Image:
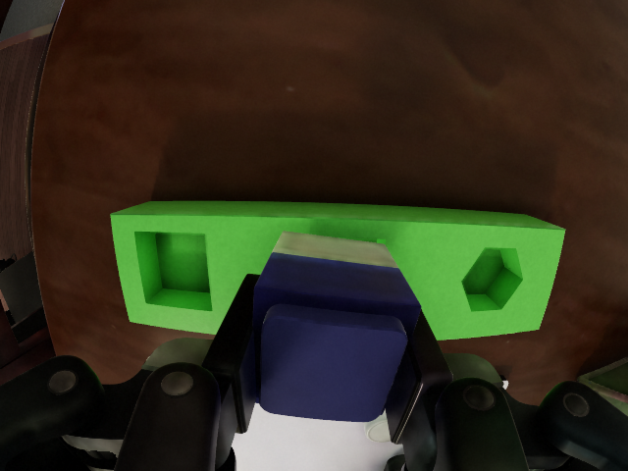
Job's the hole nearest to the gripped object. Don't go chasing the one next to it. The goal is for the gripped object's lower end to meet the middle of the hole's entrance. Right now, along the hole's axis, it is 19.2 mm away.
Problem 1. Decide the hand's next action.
Roll the gripped object 6° counterclockwise, as seen from its rear end. Move the gripped object 3.9 mm right and 7.6 mm farther from the camera. Then push it straight in.
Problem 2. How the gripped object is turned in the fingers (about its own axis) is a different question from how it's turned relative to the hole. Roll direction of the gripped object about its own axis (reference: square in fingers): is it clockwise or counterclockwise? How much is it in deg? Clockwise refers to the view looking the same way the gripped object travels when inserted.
3° clockwise
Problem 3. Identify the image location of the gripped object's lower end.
(327, 284)
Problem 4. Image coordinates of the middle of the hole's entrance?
(338, 280)
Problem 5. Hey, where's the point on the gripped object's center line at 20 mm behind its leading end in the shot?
(327, 316)
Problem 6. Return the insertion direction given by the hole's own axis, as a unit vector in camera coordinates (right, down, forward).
[0.03, -0.26, 0.97]
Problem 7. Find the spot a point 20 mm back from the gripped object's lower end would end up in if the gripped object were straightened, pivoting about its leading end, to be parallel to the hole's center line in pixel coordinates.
(328, 315)
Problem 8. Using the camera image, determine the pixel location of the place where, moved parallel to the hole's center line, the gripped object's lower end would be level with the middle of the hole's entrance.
(326, 263)
